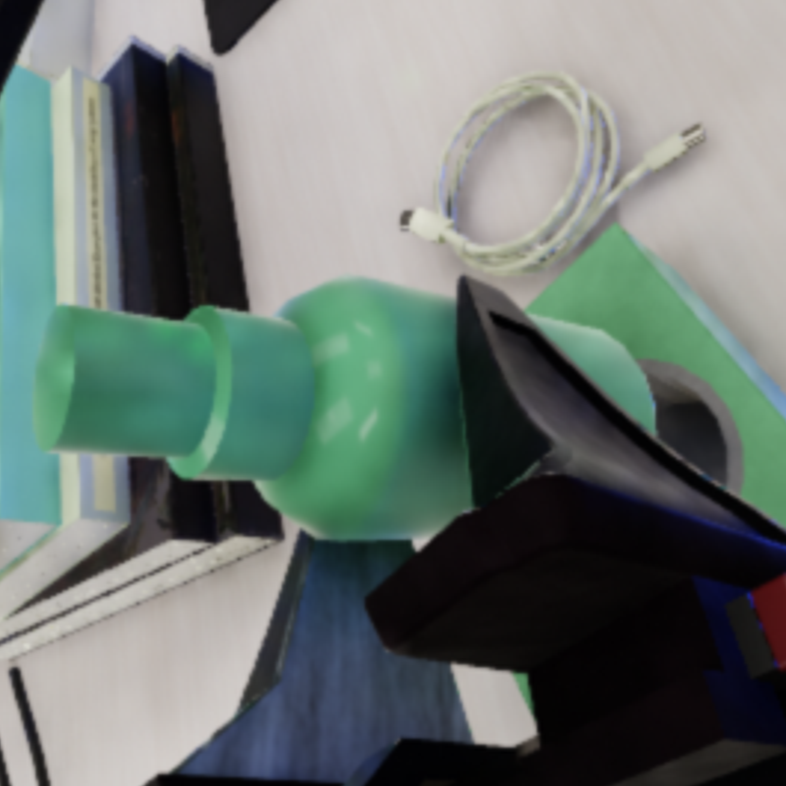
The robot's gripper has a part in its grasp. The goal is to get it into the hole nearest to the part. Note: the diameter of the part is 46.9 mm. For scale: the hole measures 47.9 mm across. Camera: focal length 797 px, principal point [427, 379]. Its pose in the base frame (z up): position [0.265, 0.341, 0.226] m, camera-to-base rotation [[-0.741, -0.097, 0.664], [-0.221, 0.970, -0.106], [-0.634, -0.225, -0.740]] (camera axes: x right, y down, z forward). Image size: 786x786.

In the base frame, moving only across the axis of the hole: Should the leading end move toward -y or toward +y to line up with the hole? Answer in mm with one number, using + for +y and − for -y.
4.3
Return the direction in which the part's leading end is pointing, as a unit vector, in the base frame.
[-0.17, -0.13, -0.98]
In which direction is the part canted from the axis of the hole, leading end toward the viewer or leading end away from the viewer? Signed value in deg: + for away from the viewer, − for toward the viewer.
-9
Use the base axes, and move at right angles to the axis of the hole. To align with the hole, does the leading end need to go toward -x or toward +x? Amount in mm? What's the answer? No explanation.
3.2 mm -x
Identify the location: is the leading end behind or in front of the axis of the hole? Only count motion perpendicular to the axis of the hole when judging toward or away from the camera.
Behind
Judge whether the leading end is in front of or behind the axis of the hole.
Behind
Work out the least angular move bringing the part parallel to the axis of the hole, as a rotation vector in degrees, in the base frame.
[8, -10, 0]
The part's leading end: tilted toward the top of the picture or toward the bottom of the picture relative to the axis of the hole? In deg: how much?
9° up
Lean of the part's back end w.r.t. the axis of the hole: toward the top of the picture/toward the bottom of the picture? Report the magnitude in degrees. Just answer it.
9° down
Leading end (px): [572, 430]
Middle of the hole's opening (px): [630, 466]
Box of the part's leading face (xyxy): [502, 330, 658, 532]
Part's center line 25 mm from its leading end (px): [493, 422]
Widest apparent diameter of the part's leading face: 202 px
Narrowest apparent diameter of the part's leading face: 156 px
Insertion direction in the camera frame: [0.63, 0.22, 0.74]
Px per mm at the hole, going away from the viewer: 3.7
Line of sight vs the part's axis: 41°
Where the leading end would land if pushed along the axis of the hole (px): [622, 447]
